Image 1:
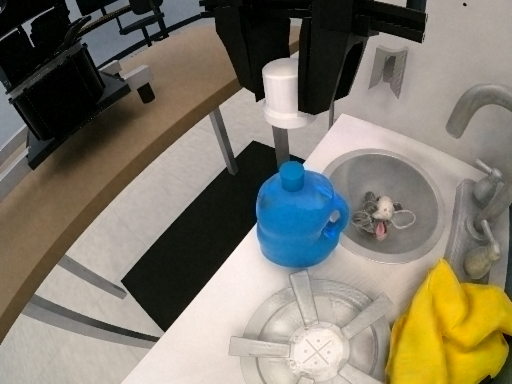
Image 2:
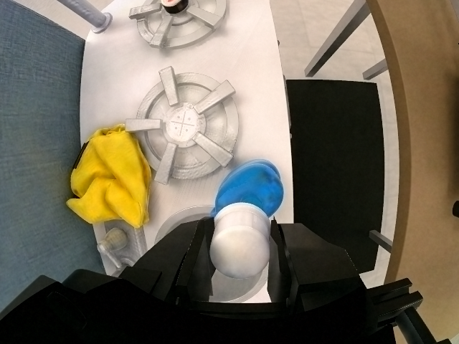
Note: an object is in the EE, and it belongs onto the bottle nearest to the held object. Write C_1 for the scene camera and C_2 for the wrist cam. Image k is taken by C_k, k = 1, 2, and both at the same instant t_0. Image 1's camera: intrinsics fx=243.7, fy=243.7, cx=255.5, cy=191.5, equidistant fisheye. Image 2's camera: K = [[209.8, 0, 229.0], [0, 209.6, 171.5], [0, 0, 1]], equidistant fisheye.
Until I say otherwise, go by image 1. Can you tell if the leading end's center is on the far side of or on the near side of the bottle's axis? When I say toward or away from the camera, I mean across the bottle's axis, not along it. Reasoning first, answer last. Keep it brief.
Image 1: leading end at (291, 112), bottle at (291, 169)
Image 2: leading end at (241, 230), bottle at (251, 209)
Let g be the gap along the axis, d the offset away from image 1's camera, and s the offset to the right in image 1
s ≈ 2.1 mm
In image 1 it looks 26.5 mm out along the axis: 0.68 g + 0.73 d - 0.01 s = 26.5
In image 2 it looks -4.7 mm across the axis (right is positive): 0.54 d - 0.84 s = -4.7
Solving: g = 44.8 mm, d = -5.4 mm
So: near side
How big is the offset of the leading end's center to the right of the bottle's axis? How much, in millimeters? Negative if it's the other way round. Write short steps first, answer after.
Leading end at (291, 112), bottle at (291, 169)
Gap along the axis ≈ 45.0 mm
Pushed straight on, it lands at (295, 176)
Its miss has a component of 3.6 px right
Scale that way ≈ 1.67 px/mm
Offset = 3.6 / 1.67 = 2.2 mm
So: 2.2
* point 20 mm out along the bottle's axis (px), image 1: (290, 144)
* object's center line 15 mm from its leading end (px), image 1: (288, 84)
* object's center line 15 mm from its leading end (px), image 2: (240, 244)
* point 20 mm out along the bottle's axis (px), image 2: (251, 219)
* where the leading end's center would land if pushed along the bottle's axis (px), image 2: (243, 204)
